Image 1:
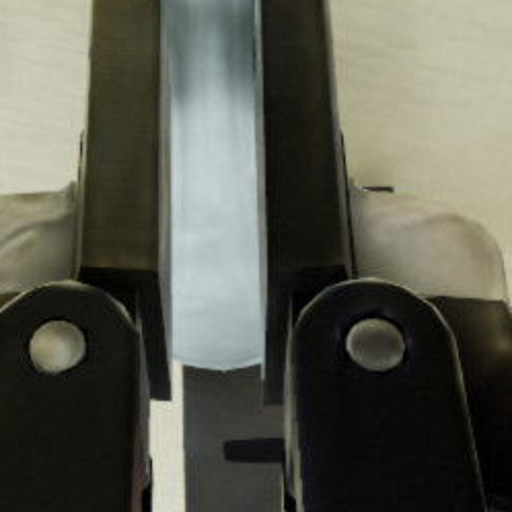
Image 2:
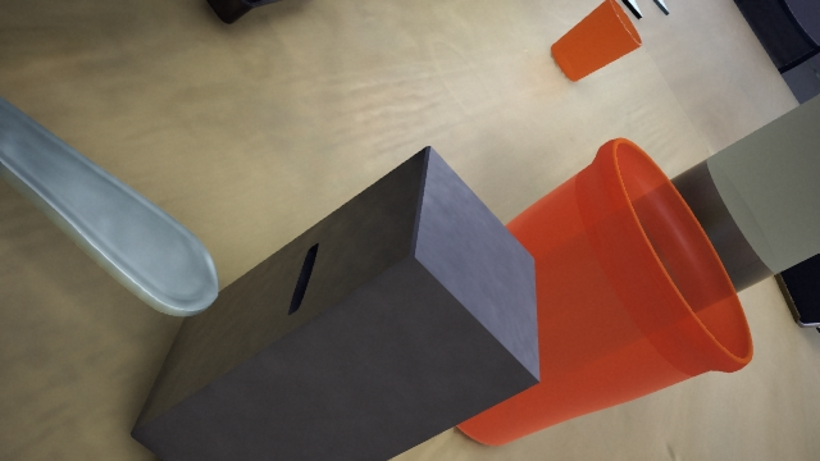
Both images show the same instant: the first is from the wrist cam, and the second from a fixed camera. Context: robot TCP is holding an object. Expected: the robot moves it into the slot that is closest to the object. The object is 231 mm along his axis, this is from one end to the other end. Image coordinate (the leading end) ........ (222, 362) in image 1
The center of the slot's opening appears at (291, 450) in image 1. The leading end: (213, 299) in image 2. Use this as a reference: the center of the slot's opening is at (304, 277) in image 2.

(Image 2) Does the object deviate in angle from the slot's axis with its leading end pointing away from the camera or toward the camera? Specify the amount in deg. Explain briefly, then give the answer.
If it were straight, the object would be seen about 74° from end-on
It's seen about 77° from end-on
Its rear end leans 77 - 74 = 3° away from the camera, so its leading end points toward the camera
Answer: 3 deg toward

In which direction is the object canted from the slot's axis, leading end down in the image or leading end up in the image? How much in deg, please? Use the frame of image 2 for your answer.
3 deg up

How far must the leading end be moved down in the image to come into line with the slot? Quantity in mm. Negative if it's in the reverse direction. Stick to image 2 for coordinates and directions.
-14.2
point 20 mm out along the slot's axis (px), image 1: (294, 409)
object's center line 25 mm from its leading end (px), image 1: (220, 288)
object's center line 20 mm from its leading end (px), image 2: (125, 230)
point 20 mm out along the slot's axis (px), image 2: (228, 207)
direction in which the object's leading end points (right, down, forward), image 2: [0.69, 0.63, 0.35]
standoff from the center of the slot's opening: 10.7 mm
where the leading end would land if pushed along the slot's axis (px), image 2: (255, 335)
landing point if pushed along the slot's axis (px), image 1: (224, 386)

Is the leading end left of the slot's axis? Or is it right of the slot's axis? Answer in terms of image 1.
left

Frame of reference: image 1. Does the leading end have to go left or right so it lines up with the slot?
right
